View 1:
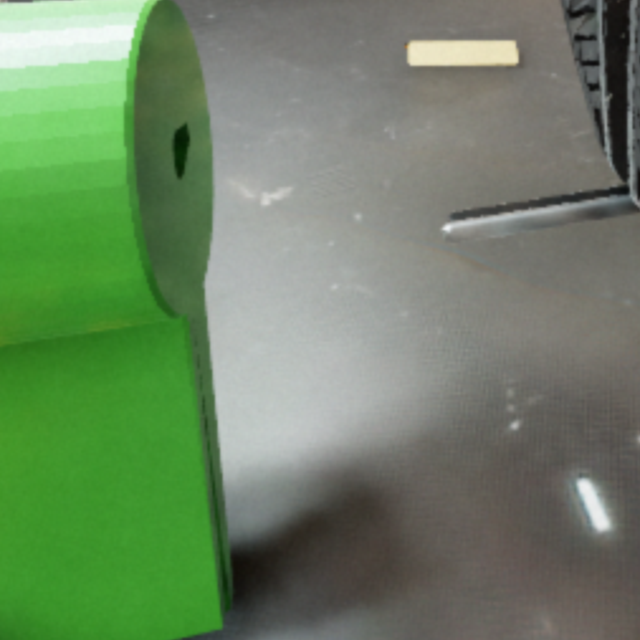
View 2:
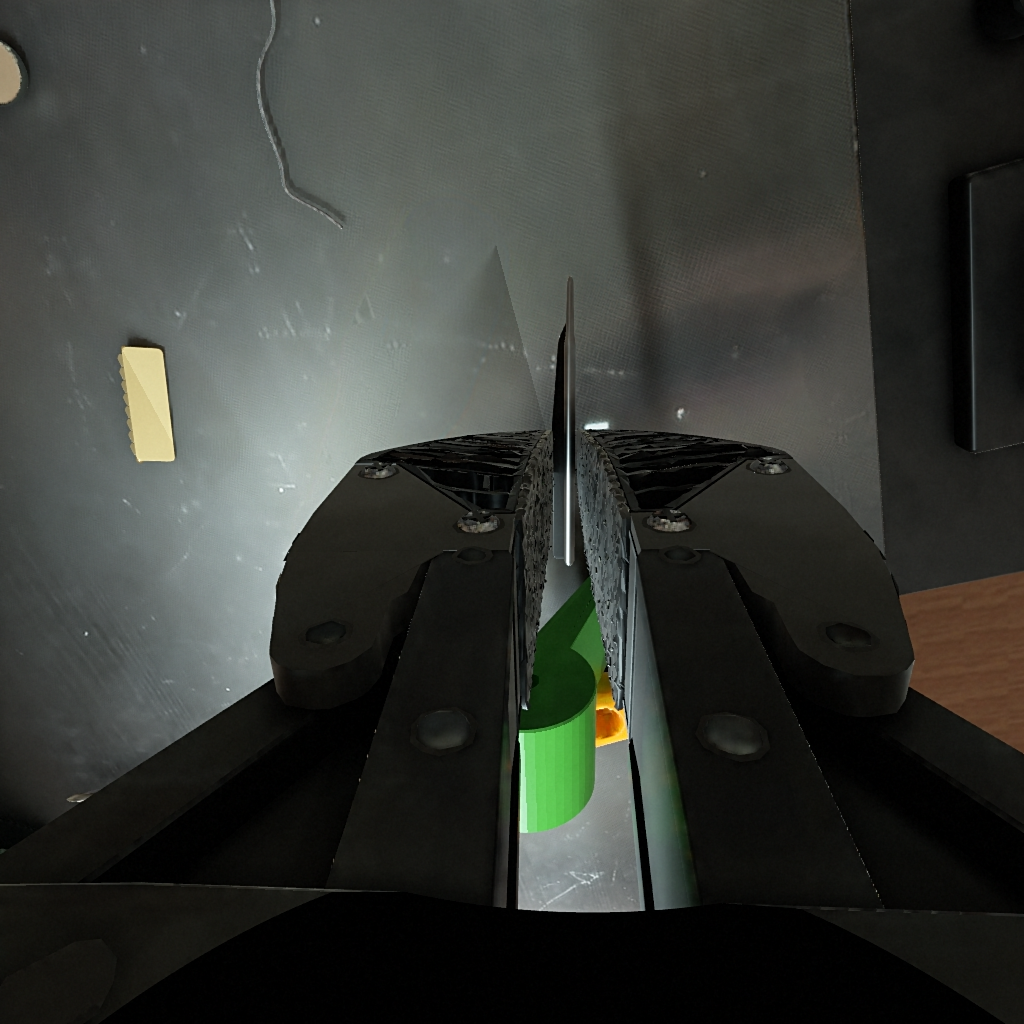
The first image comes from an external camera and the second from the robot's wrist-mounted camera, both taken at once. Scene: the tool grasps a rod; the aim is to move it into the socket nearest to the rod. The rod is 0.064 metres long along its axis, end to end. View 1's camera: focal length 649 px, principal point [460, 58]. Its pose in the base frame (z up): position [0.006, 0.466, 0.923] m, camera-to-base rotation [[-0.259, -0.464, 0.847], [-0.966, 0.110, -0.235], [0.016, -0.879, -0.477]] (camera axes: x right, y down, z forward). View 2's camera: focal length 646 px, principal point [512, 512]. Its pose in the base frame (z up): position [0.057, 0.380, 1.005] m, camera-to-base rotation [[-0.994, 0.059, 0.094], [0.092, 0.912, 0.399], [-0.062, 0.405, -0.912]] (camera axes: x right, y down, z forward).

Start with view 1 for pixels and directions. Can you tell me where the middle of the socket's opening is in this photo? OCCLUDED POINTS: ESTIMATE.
[182, 151]
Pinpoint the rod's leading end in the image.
[441, 228]
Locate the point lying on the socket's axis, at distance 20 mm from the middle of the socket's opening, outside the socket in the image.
[359, 132]
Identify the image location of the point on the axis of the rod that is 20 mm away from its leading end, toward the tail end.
[606, 202]
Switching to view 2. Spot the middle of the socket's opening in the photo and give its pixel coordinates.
[523, 679]
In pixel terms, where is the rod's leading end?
[563, 563]
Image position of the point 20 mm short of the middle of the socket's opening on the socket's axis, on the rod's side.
[520, 609]
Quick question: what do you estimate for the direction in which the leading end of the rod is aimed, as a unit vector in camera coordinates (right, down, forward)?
[0.03, 0.90, 0.44]
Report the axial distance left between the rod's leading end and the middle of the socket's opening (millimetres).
28.1 mm
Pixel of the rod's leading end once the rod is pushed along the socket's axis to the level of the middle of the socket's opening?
[564, 660]
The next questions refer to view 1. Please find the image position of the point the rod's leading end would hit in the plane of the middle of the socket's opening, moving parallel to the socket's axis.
[180, 264]
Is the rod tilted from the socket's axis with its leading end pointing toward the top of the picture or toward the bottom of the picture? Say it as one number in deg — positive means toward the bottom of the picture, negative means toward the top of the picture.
1
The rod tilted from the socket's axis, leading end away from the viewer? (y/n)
yes
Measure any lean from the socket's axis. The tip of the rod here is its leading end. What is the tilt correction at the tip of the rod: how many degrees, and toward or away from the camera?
2° toward the camera
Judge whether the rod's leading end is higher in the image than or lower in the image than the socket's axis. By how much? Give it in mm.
lower, 12.1 mm
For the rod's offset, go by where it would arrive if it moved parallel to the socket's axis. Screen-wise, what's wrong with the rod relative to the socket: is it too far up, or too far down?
It's too far down on the screen.
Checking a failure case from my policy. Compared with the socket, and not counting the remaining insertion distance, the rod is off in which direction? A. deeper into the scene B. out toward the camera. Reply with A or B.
B
